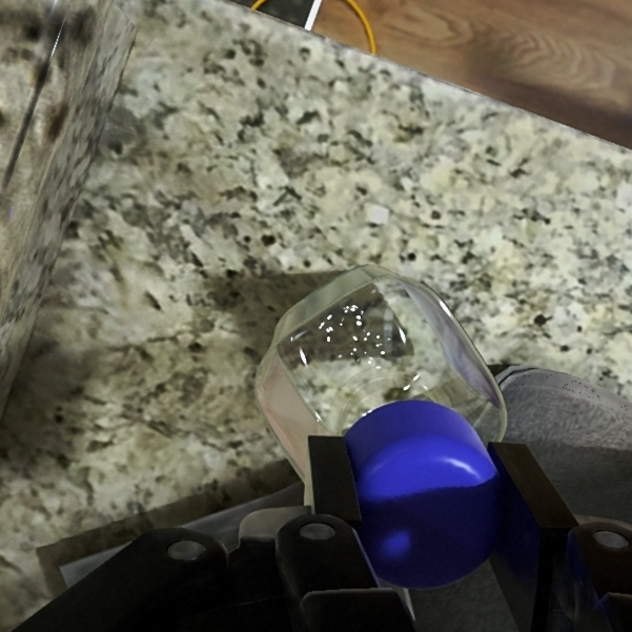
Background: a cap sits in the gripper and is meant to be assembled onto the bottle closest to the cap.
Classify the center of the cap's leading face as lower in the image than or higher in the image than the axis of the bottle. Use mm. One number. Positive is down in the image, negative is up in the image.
0.4
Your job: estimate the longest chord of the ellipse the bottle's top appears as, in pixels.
113
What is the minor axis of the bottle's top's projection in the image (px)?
109
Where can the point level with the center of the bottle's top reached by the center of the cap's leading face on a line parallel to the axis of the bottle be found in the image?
(398, 444)
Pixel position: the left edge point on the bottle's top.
(340, 443)
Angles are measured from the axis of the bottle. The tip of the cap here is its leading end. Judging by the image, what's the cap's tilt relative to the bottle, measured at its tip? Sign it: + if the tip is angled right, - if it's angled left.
-4°
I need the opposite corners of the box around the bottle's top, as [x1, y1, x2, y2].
[340, 387, 453, 498]
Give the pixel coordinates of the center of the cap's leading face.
(408, 472)
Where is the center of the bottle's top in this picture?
(396, 443)
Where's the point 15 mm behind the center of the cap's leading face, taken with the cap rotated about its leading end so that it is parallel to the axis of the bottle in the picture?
(417, 495)
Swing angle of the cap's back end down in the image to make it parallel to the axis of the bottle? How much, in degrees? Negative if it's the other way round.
-11
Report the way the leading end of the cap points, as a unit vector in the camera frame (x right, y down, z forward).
[-0.05, -0.24, 0.97]
